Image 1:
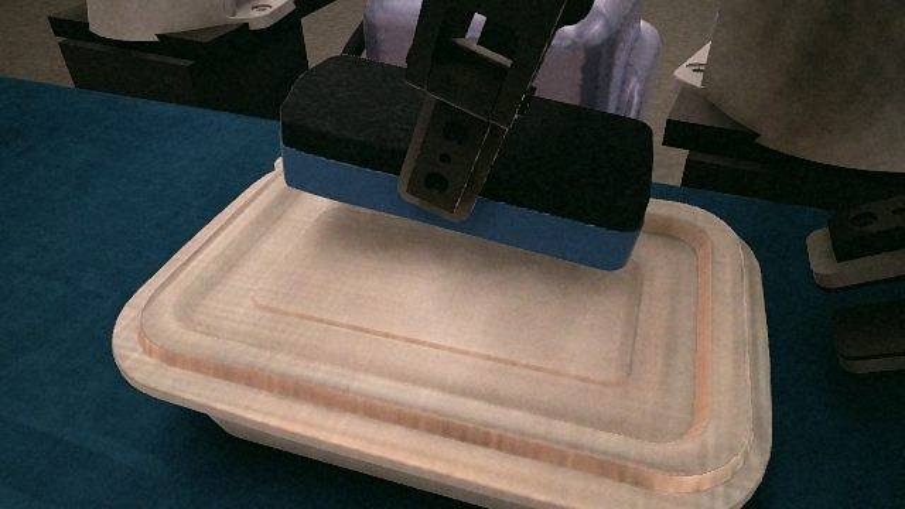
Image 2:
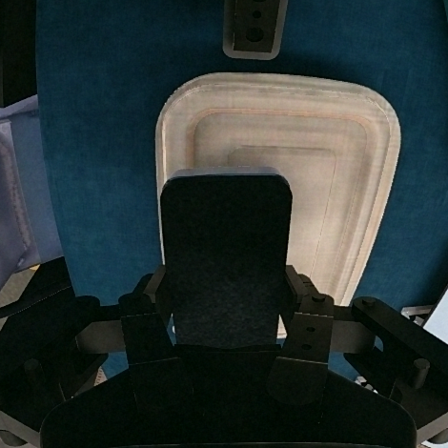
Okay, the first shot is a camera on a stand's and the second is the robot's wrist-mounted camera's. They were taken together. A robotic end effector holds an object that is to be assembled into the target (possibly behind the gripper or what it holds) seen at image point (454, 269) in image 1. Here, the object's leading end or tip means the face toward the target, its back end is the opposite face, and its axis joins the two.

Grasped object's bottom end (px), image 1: (458, 182)
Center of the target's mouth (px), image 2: (273, 245)
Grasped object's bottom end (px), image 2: (225, 271)
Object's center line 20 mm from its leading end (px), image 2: (225, 294)
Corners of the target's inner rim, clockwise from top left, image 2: (185, 105), (381, 119), (322, 325), (192, 328)
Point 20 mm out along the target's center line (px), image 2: (278, 268)
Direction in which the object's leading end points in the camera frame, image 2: [-0.03, -0.36, 0.93]
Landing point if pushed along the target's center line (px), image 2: (225, 254)
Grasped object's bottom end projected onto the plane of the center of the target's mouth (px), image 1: (459, 218)
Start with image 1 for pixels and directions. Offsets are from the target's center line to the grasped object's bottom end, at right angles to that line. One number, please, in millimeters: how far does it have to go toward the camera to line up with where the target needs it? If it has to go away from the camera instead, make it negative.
+27.5 mm
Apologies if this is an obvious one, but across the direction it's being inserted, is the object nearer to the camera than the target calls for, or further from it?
further
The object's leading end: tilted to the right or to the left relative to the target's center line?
Left
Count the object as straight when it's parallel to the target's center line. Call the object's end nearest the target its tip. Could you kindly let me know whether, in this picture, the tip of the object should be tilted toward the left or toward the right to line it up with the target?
The tip should be tilted toward the right.
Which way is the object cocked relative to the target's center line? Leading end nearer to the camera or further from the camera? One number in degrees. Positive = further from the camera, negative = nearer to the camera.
2
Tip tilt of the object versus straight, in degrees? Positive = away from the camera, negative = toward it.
+2°
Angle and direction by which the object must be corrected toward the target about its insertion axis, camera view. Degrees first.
2° clockwise
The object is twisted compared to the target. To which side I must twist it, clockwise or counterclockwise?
Clockwise
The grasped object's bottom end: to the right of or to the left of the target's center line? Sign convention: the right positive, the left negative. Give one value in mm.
1.9
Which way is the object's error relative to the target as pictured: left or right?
Right
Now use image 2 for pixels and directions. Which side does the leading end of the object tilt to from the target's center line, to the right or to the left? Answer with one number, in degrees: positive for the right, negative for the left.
-1
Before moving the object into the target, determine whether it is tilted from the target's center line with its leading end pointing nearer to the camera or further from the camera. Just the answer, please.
Further
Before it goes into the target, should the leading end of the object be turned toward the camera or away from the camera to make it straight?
toward
